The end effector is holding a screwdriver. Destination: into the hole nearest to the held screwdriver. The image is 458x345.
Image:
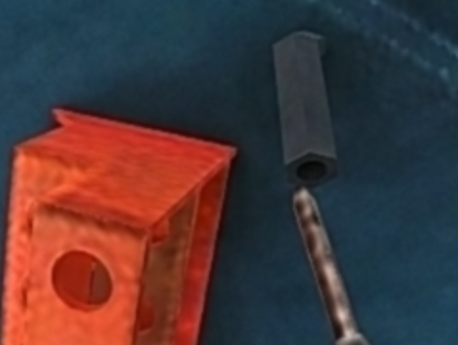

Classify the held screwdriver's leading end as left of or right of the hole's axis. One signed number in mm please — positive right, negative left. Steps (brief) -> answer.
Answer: Leading end at x=299, y=188, hole at x=311, y=171
Gap along the axis ≈ 5.1 mm
Pushed straight in, it lands at x=297, y=168
Its miss has a component of 14.3 px left
Scale that way ≈ 4.8 px/mm
Offset = 14.3 / 4.8 = 3.0 mm
Final answer: -3.0
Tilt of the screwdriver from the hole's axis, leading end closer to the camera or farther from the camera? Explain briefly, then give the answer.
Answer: If it were straight, the screwdriver would be seen about 53° from end-on
It's seen about 58° from end-on
Its tail end leans 58 - 53 = 5° farther from the camera, so its leading end points closer to the camera
Final answer: closer
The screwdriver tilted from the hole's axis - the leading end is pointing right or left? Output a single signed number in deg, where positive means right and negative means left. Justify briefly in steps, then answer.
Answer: Leading end at x=299, y=188
30 mm back along its center line: x=342, y=320
If it were straight, that would be at x=313, y=320
The difference has a component of 28.4 px right
At about 5.53 px/mm, that's 28.4 / 5.53 = 5.1 mm
Its tail end leans asin(5.1 / 30) = 10° that way, so its leading end points left
Final answer: -10
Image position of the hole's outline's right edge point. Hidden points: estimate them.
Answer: x=327, y=169
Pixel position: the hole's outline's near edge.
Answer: x=310, y=160
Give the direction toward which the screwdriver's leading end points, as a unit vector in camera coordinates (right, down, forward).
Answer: [-0.23, -0.81, 0.54]
